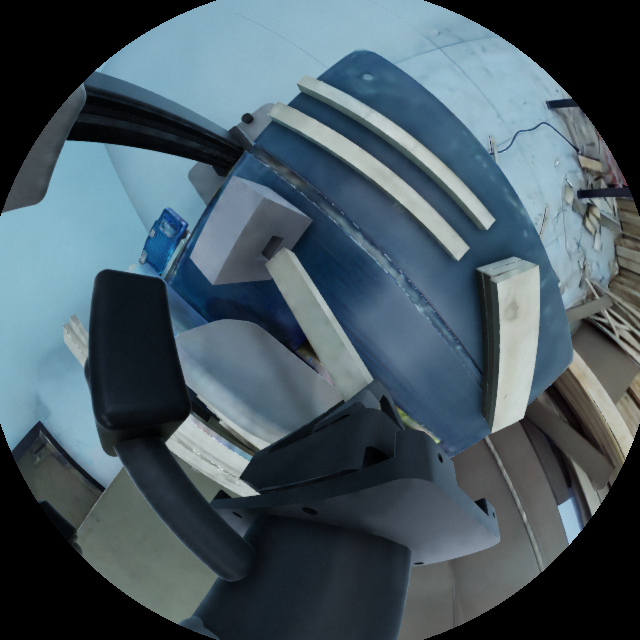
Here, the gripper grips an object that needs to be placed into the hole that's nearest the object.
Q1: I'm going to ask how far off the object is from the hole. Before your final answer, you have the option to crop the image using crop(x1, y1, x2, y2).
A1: crop(200, 210, 350, 360)
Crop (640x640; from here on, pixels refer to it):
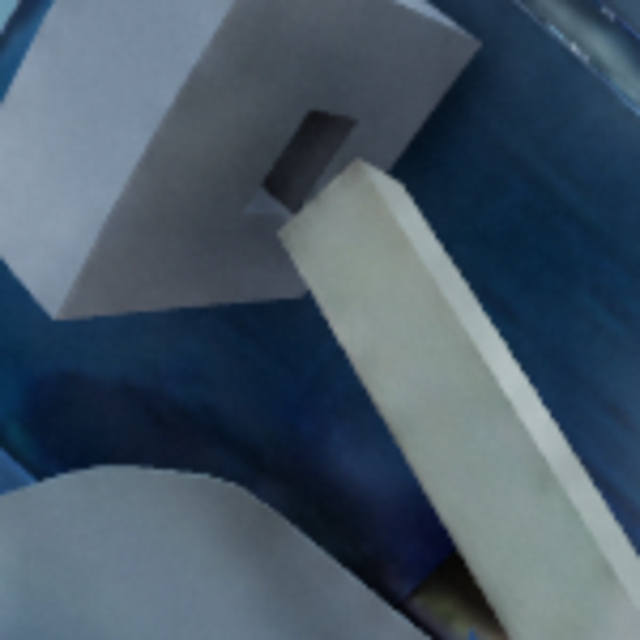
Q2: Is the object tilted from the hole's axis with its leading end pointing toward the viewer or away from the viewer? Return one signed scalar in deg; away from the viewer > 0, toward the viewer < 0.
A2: 14
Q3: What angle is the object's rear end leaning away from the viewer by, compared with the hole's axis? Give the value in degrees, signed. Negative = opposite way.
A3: -14
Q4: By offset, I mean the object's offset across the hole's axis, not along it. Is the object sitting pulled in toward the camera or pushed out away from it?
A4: Pulled in toward the camera, 5 mm.
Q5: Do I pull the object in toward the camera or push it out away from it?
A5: Push it out away from the camera, 5 mm.
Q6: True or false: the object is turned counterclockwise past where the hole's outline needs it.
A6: False
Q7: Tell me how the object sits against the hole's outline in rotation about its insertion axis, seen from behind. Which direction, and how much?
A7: Clockwise, 7 degrees
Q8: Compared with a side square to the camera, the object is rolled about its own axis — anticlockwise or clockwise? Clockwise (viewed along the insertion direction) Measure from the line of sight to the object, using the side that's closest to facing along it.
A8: Anticlockwise
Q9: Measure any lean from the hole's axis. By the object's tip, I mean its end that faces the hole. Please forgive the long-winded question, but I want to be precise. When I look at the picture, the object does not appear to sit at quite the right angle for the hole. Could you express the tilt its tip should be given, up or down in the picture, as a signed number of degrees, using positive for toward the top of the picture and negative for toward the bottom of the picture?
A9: -13°
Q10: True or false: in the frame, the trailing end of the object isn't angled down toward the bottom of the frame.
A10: False
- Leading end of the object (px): [339, 206]
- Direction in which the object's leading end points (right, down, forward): [-0.49, -0.80, 0.35]
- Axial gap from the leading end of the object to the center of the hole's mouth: 15 mm
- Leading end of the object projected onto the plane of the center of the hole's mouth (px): [288, 160]
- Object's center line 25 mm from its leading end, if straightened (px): [430, 288]
